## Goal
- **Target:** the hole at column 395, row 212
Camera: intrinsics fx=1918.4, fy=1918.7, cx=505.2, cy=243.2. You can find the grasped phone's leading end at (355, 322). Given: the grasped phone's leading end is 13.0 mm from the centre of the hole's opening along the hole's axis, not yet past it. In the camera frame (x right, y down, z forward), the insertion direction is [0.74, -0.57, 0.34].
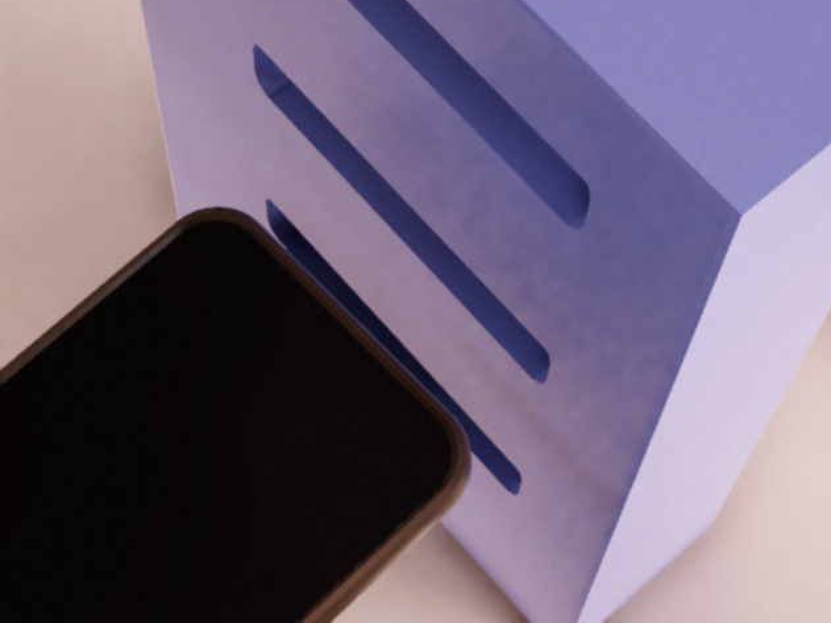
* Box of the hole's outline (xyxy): [252, 39, 552, 391]
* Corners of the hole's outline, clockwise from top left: (252, 39), (552, 356), (543, 391), (255, 84)
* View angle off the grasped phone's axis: 79 degrees
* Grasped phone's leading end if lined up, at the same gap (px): (339, 254)

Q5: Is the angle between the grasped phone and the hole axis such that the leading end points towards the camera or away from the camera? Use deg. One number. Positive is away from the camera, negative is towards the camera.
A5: -4

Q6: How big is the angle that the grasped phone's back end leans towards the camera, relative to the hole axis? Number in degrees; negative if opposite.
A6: -4

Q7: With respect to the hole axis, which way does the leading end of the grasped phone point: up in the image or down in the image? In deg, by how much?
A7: 4 degrees up

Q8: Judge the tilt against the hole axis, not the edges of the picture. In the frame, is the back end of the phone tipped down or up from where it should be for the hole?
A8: down

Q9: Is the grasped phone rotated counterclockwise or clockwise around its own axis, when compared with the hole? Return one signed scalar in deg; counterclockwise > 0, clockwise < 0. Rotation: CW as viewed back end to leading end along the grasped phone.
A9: 0

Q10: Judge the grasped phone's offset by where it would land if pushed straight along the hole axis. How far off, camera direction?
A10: 19 mm too far from the camera.
